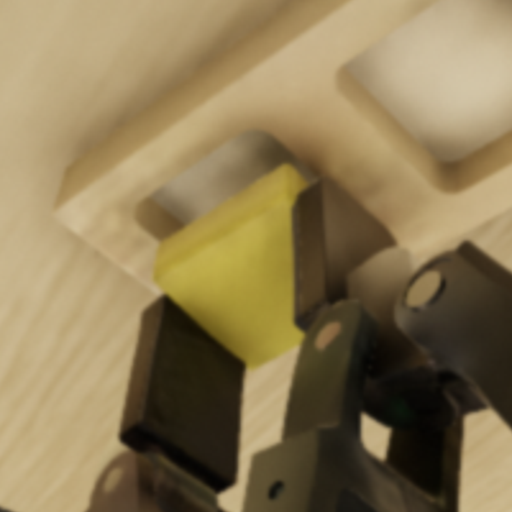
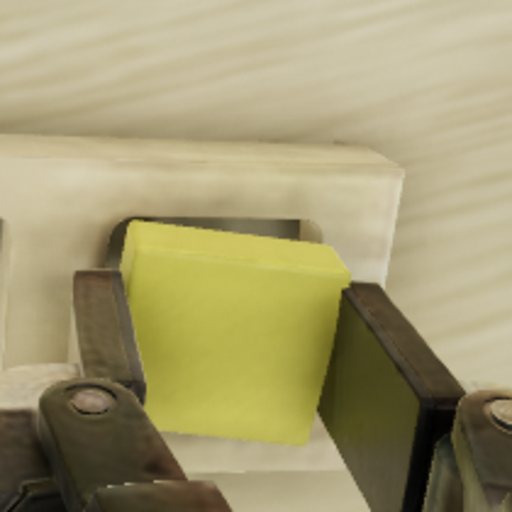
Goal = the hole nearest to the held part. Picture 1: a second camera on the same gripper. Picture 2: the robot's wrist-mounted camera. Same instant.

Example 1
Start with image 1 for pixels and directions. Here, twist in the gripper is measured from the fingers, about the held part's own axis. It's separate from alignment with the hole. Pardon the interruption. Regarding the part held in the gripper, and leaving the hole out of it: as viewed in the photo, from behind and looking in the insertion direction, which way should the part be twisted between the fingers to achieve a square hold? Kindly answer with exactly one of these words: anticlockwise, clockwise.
anticlockwise
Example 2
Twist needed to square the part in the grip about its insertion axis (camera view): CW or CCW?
CCW
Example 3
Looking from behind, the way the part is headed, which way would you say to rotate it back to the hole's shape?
Counterclockwise.
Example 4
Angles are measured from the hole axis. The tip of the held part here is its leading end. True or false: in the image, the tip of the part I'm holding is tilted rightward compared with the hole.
False
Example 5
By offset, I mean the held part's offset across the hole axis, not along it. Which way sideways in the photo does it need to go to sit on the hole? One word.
left
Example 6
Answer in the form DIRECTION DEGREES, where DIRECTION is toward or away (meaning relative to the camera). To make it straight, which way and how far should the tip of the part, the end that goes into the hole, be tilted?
toward 8
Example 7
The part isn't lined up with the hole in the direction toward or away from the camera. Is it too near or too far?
Too far
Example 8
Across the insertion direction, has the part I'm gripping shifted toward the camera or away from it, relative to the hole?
It has shifted away from the camera.
